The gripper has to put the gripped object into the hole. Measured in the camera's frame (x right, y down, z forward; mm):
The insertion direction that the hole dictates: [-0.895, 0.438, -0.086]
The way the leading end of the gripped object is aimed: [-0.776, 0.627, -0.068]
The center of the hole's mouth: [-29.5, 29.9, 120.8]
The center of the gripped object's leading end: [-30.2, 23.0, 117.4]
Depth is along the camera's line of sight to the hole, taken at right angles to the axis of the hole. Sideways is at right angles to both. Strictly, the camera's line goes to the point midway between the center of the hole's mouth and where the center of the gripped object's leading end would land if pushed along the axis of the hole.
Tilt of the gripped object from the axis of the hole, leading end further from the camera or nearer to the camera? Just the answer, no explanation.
further
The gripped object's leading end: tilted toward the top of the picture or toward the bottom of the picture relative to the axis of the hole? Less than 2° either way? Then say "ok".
down
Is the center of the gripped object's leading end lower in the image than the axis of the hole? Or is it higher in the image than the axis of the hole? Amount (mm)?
higher, 6.2 mm
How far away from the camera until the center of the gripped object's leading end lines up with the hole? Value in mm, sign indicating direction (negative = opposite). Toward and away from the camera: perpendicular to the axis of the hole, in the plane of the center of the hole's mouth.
4.1
